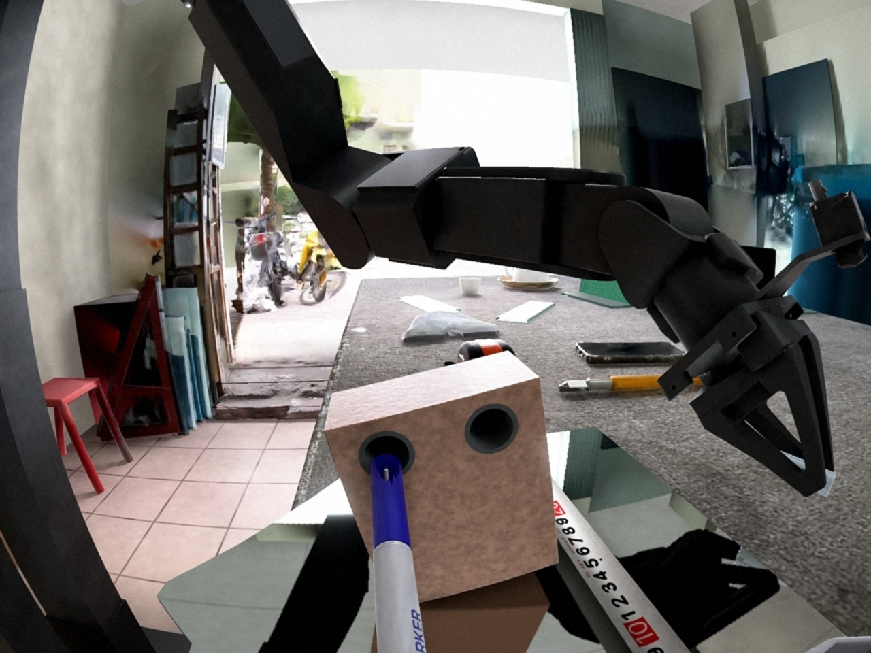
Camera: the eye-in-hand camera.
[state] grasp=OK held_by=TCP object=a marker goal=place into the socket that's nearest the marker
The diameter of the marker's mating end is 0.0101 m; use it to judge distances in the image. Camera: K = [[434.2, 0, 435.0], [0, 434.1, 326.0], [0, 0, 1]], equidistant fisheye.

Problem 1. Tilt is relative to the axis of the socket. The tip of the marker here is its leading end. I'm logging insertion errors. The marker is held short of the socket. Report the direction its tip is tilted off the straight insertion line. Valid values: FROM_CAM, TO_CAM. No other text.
TO_CAM

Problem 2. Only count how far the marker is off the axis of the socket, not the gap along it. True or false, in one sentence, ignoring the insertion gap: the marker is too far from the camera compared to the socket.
True, it is too far from the camera.
